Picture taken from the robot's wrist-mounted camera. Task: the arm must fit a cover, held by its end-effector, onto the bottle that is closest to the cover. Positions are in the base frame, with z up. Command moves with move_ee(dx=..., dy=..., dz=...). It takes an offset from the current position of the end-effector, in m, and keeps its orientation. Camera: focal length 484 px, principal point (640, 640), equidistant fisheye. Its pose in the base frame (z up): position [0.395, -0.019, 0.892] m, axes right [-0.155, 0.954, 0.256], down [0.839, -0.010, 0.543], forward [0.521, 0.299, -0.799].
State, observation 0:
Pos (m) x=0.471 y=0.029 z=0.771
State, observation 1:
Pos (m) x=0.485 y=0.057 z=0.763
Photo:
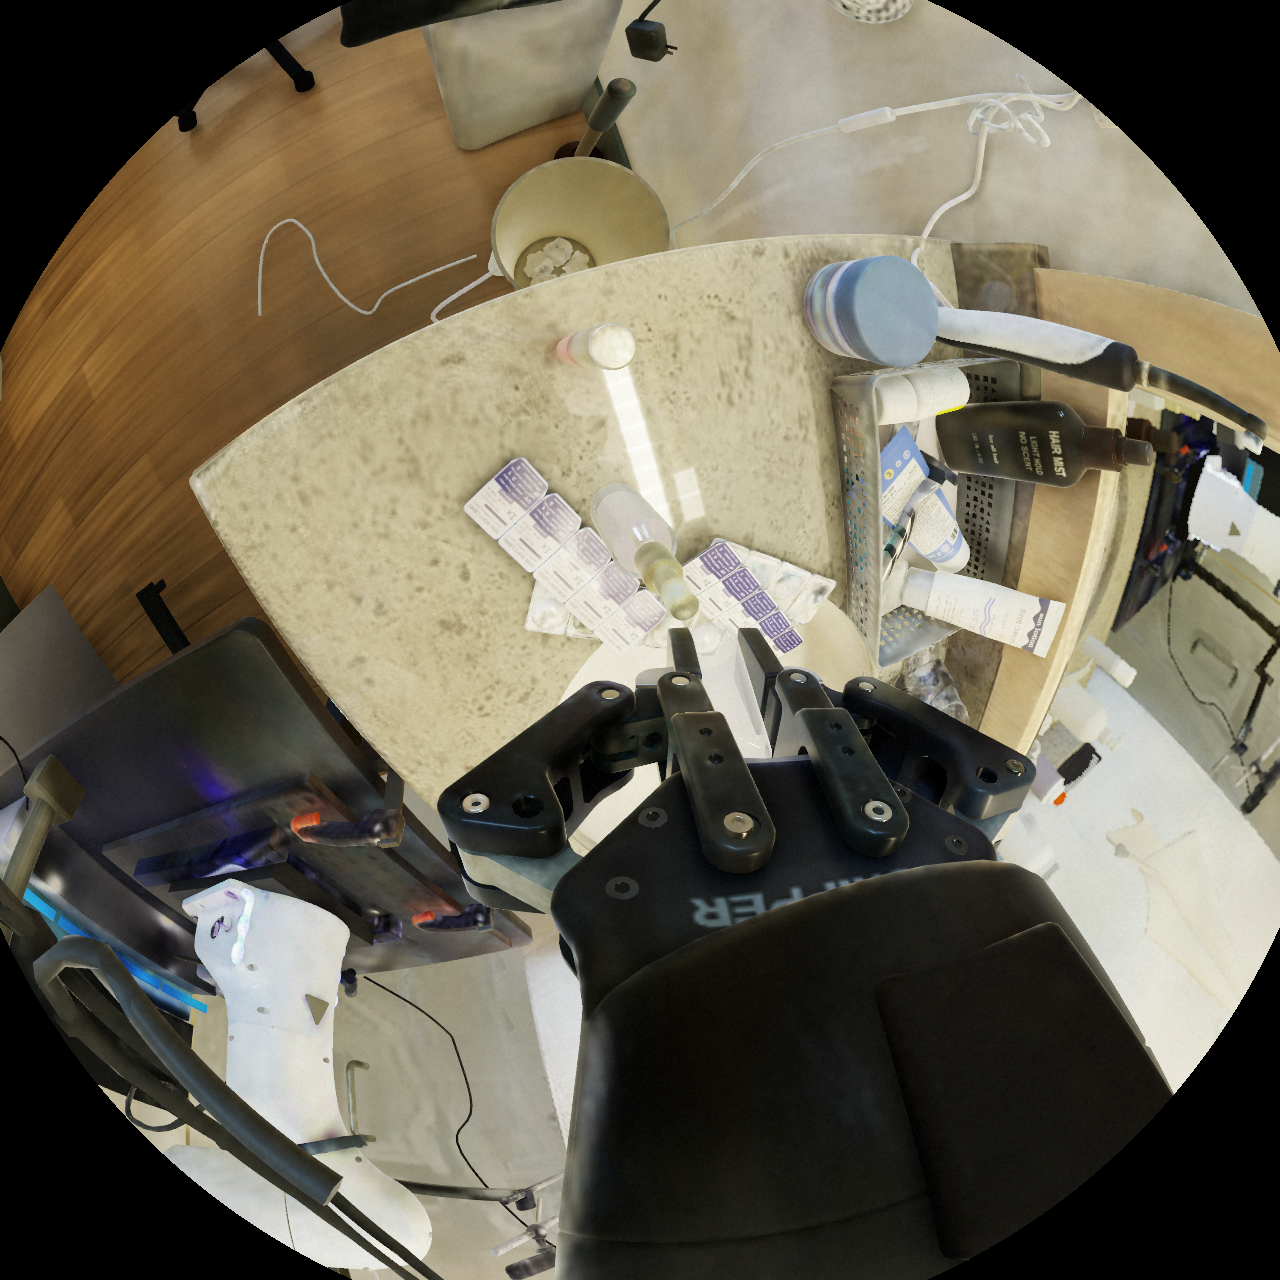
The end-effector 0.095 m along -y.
move_ee(dx=0.000, dy=-0.095, dz=0.000)

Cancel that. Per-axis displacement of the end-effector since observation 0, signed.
x=0.014 y=0.028 z=-0.008
